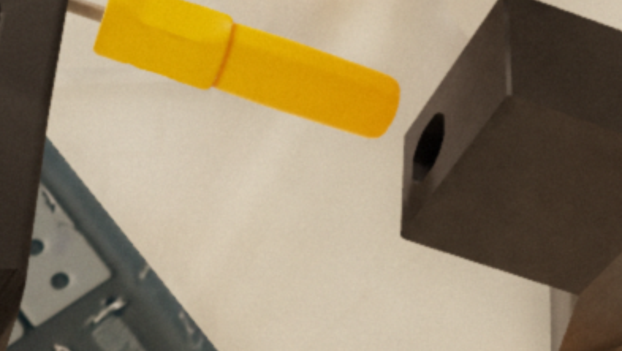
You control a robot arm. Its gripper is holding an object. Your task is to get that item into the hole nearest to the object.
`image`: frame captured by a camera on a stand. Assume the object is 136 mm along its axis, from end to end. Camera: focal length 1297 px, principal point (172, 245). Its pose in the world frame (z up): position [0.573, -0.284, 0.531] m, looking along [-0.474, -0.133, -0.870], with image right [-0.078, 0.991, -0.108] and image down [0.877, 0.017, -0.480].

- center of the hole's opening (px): (428, 148)
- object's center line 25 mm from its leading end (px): (253, 65)
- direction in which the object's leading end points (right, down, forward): [0.95, 0.30, 0.12]
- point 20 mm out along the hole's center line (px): (318, 111)
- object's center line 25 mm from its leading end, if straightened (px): (253, 64)
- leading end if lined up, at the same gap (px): (387, 134)
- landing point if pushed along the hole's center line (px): (431, 124)
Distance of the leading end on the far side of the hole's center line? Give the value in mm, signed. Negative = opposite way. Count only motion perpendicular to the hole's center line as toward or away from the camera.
3
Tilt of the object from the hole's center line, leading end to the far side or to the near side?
near side
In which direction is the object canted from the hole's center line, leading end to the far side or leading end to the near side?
near side
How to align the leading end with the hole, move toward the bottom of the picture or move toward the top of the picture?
down
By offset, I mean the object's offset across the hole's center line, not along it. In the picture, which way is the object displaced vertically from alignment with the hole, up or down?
Up
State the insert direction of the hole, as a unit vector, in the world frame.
[0.11, 0.92, -0.38]
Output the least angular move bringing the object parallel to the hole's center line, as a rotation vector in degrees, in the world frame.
[-1, 0, 1]
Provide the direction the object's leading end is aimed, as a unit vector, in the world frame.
[0.13, 0.93, -0.35]
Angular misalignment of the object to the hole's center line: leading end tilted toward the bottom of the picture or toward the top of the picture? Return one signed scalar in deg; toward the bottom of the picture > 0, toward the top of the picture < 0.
0
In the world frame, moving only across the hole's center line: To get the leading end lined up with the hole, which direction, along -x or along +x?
+x
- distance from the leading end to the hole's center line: 5 mm
